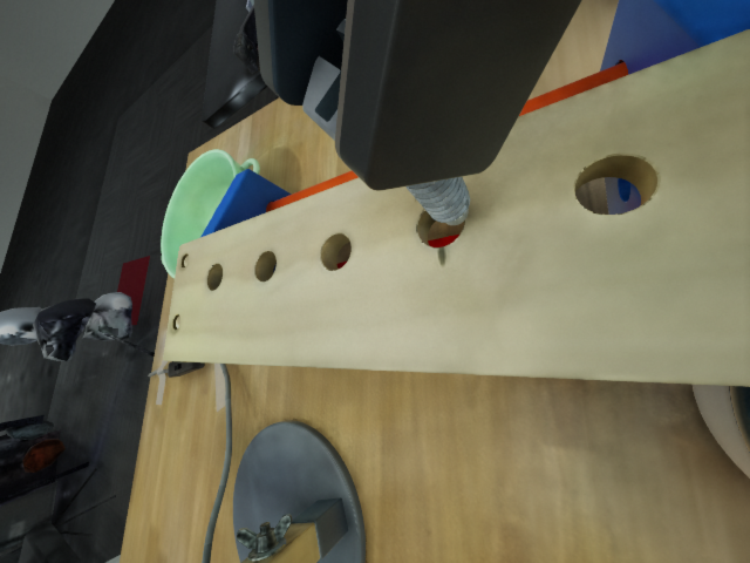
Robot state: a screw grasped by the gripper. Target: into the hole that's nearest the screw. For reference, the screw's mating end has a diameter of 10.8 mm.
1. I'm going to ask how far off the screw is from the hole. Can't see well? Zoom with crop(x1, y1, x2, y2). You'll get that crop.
crop(380, 160, 550, 330)
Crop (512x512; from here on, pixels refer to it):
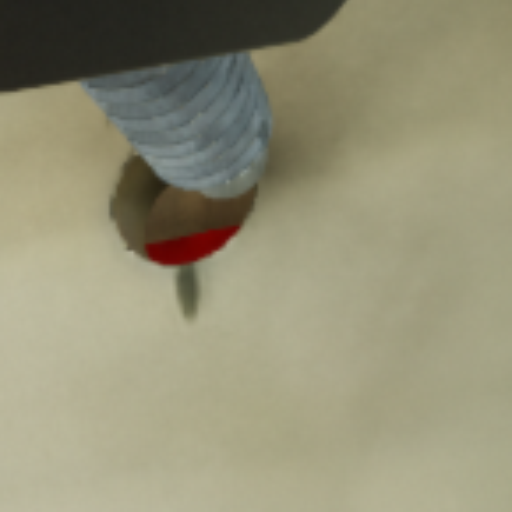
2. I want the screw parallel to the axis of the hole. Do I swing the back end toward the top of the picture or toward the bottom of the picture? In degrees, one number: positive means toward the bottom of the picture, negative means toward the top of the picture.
-2
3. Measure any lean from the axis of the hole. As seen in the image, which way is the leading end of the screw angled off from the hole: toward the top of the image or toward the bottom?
top
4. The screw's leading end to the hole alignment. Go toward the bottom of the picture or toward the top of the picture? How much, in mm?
down, 1 mm
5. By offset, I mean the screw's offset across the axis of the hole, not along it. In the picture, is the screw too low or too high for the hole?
It's too high in the picture.
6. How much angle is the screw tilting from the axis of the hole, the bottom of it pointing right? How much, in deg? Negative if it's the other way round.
0
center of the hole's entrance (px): (180, 195)
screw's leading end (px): (228, 164)
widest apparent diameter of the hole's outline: 150 px
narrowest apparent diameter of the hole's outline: 126 px
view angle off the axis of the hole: 27°
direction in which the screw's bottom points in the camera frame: [0.49, 0.14, 0.86]
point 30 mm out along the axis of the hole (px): (53, 39)
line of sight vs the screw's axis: 25°
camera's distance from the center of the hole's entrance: 8.4 cm
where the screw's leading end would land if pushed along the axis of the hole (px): (233, 172)
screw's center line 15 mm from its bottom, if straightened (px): (183, 90)
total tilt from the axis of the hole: 2°
